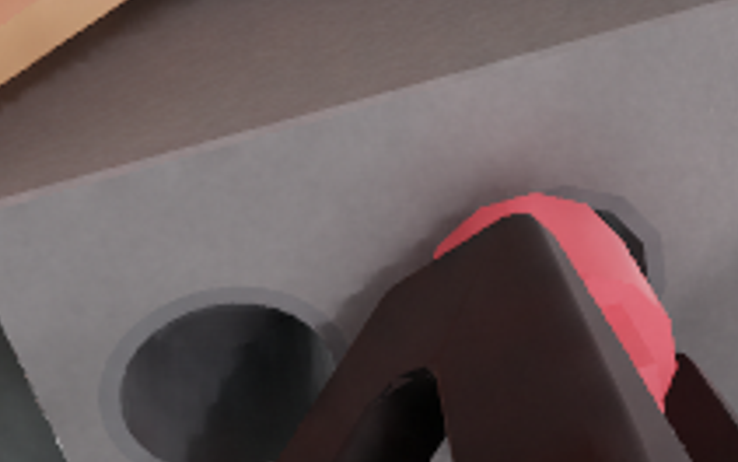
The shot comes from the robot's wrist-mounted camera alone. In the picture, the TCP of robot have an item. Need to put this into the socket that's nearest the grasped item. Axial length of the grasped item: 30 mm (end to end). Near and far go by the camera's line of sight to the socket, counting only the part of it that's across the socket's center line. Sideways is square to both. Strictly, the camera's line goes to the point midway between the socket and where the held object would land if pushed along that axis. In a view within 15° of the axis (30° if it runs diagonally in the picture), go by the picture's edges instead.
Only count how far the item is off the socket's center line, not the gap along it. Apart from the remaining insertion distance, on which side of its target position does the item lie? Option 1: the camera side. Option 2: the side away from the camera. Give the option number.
1
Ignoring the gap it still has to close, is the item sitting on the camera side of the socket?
Yes
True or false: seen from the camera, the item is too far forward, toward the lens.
True
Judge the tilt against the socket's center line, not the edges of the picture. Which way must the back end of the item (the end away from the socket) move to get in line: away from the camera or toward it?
Away from the camera
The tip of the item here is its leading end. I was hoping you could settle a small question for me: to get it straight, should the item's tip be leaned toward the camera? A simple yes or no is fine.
Yes
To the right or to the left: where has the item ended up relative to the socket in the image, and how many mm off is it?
To the left, 1.5 mm
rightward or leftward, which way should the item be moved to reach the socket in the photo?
rightward
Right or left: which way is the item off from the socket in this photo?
It's off to the left.
